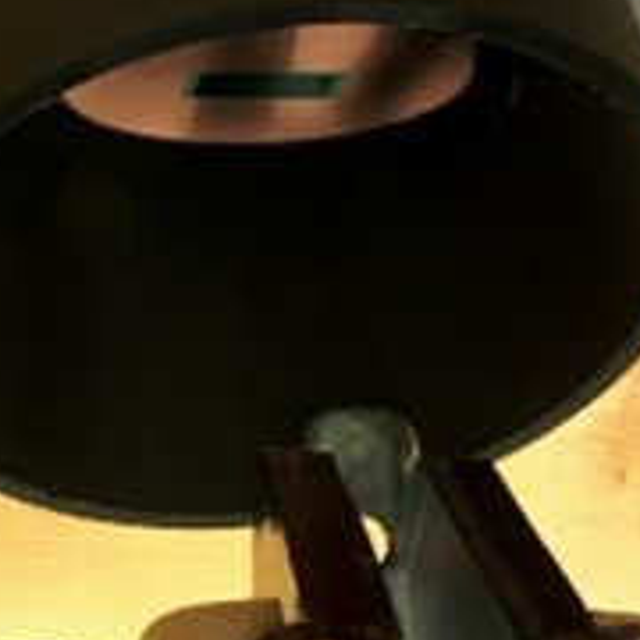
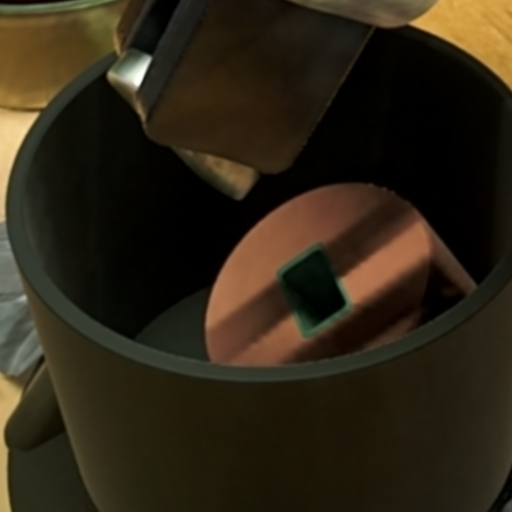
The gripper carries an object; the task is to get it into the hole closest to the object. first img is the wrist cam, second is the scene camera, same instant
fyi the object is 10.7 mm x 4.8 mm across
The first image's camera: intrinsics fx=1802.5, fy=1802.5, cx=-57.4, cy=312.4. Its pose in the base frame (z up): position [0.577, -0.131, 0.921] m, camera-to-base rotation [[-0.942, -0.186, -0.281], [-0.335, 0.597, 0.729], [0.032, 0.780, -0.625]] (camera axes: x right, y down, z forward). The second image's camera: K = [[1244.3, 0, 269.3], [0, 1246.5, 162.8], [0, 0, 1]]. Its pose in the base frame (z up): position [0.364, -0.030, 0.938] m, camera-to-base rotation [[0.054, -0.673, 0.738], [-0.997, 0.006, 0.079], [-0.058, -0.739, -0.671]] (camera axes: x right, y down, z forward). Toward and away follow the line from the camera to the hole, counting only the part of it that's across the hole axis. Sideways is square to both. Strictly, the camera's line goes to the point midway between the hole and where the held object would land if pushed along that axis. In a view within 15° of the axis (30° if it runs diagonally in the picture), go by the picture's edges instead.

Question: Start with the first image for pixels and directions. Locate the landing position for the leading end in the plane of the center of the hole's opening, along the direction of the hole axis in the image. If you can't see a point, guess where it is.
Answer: (346, 71)

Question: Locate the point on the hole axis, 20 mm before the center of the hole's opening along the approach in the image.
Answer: (268, 276)

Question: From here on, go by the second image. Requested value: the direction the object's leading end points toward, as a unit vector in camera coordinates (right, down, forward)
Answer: [0.50, 0.58, 0.64]

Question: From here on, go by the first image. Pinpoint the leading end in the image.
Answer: (358, 410)

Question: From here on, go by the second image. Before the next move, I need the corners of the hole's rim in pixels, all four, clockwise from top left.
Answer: (279, 274), (319, 247), (347, 305), (305, 333)

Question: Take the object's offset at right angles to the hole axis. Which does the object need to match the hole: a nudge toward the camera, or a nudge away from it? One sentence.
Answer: It needs a nudge away from the camera.

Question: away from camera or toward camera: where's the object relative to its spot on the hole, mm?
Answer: toward camera, 8.4 mm

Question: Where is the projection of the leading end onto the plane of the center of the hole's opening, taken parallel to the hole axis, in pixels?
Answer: (352, 305)

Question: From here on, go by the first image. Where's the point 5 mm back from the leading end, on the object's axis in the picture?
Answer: (360, 462)

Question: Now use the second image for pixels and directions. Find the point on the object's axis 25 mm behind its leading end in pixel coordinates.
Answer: (133, 69)

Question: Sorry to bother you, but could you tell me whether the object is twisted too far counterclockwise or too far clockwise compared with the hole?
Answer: Counterclockwise

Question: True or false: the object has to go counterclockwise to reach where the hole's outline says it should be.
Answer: False.

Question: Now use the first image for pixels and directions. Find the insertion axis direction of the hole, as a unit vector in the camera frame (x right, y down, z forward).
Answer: [0.01, -0.98, 0.19]

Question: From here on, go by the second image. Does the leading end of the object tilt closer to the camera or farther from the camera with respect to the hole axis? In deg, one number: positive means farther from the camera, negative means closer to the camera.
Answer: 0

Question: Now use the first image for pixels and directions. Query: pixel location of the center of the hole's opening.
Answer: (263, 85)

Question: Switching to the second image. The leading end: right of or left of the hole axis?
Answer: right

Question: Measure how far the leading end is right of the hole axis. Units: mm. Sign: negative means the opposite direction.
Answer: +2.8

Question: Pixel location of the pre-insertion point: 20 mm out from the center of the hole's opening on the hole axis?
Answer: (248, 222)

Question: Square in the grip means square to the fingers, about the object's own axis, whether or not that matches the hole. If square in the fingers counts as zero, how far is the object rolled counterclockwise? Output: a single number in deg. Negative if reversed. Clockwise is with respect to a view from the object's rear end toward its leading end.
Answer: +24

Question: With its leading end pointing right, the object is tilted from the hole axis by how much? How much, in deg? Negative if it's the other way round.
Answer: 0

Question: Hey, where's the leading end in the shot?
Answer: (237, 182)

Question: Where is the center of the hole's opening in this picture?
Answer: (312, 289)
